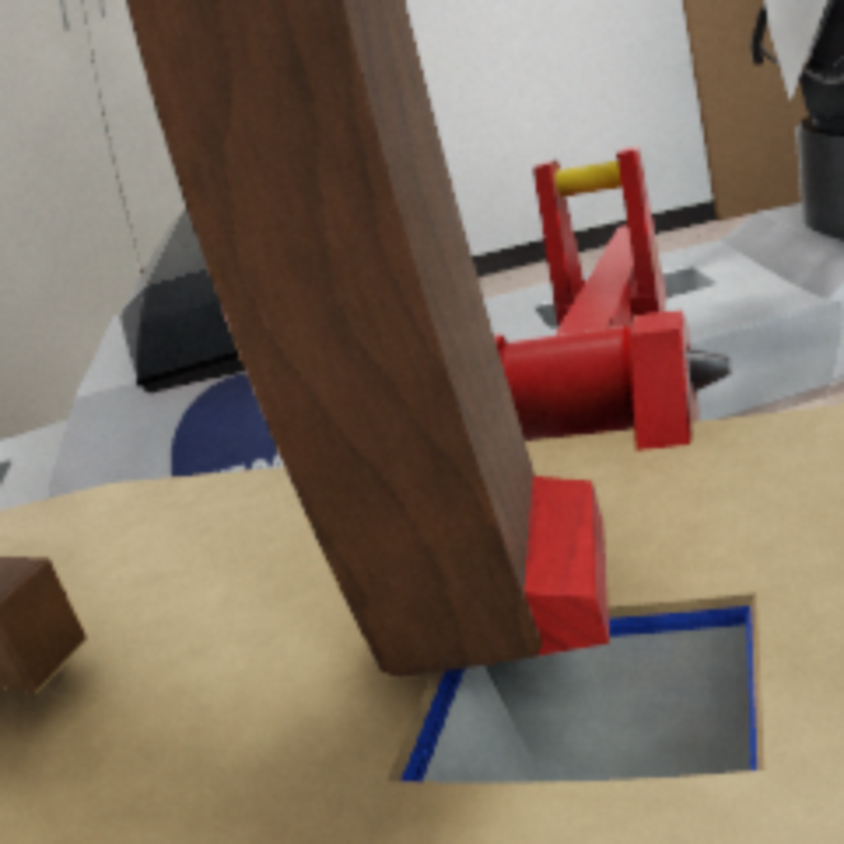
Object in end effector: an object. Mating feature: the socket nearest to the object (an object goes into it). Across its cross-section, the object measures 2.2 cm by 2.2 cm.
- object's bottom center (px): [504, 598]
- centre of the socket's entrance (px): [585, 685]
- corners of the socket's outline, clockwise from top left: [458, 618], [753, 595], [760, 768], [390, 779]
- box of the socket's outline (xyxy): [390, 595, 760, 779]
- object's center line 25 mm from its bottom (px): [429, 384]
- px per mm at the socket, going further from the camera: 6.7
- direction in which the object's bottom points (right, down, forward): [0.19, 0.88, 0.43]
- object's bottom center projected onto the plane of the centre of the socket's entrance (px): [511, 622]
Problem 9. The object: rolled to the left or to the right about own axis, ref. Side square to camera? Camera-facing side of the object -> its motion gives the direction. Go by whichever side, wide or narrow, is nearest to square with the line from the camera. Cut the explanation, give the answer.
left
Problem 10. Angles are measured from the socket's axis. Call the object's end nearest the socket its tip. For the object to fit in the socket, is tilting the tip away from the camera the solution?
No
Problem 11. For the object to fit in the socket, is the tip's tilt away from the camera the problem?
Yes
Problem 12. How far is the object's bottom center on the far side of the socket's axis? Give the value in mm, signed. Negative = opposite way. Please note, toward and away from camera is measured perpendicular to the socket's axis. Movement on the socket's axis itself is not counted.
13.4
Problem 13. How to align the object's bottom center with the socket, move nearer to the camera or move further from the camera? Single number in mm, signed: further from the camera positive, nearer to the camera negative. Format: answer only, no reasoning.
-13.4
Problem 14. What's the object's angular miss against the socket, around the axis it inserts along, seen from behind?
7.2 degrees counterclockwise
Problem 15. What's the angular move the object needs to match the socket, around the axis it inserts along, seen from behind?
7.2 degrees clockwise
